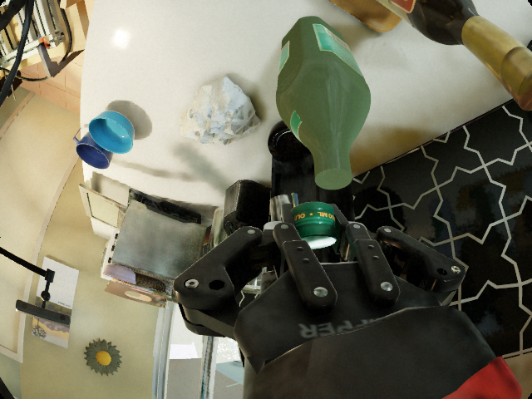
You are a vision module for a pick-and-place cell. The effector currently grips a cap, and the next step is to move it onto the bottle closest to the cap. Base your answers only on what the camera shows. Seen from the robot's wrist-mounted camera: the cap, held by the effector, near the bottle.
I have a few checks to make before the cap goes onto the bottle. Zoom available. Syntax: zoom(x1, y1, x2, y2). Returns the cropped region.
zoom(270, 150, 380, 260)
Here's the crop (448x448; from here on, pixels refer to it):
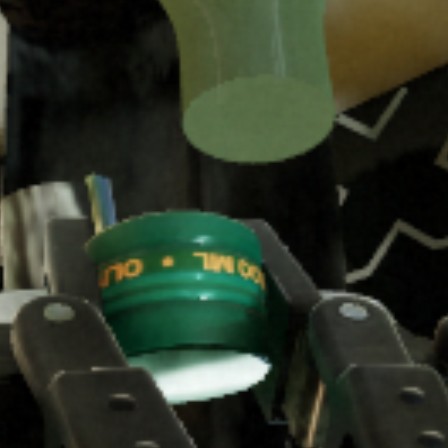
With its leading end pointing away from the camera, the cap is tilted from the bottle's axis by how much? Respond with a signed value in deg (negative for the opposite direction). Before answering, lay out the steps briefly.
Leading end at [169, 249]
20 mm back along its center line: [178, 360]
If it were straight, that would be at [169, 359]
The difference has a component of 1.3 px away from the camera
At about 2.08 px/mm, that's 1.3 / 2.08 = 0.6 mm
Its back end leans asin(0.6 / 20) = 2° that way, so its leading end points towards the camera
Answer: -2
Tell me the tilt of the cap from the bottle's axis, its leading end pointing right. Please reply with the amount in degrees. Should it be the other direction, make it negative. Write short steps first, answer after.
Leading end at [169, 249]
20 mm back along its center line: [178, 360]
If it were straight, that would be at [169, 359]
The difference has a component of 8.0 px right
At about 6.14 px/mm, that's 8.0 / 6.14 = 1.3 mm
Its back end leans asin(1.3 / 20) = 4° that way, so its leading end points left
Answer: -4
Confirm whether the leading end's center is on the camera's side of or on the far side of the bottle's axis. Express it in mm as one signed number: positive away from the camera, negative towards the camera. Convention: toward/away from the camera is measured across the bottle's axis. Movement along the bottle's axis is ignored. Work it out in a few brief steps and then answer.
Leading end at [169, 249], bottle at [259, 122]
Gap along the axis ≈ 14.5 mm
Pushed straight on, it lands at [169, 176]
Its miss has a component of 50.4 px away from the camera
Scale that way ≈ 3.14 px/mm
Offset = 50.4 / 3.14 = 16.1 mm
Answer: 16.1
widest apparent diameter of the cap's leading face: 181 px
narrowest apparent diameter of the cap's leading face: 76 px
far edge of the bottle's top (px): [258, 163]
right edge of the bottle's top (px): [335, 118]
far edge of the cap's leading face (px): [174, 284]
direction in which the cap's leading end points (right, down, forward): [0.02, -0.88, 0.47]
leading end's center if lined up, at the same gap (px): [265, 199]
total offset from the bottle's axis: 22.6 mm
